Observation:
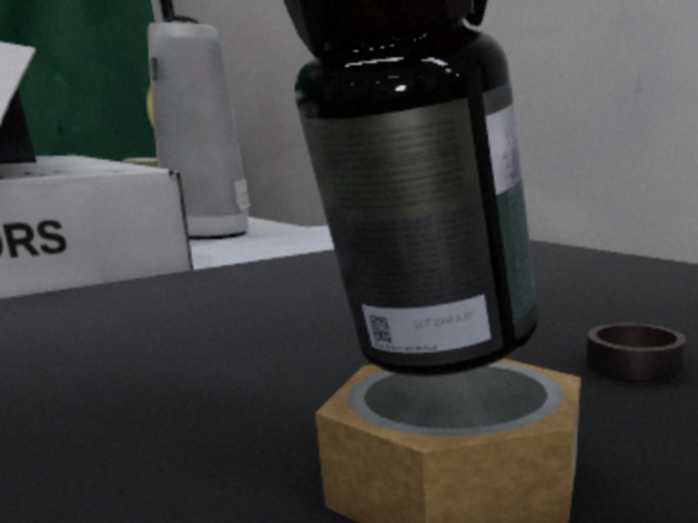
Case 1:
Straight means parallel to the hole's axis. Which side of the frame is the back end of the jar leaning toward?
Left
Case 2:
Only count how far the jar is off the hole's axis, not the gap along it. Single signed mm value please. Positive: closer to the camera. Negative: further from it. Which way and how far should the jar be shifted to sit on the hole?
-4.9
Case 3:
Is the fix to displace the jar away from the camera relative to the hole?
Yes
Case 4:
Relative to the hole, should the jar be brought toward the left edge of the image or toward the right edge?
It should be brought toward the right edge.
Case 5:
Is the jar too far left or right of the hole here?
left
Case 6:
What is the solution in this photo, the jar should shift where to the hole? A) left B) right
B
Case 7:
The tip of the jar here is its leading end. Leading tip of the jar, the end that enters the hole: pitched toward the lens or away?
Away
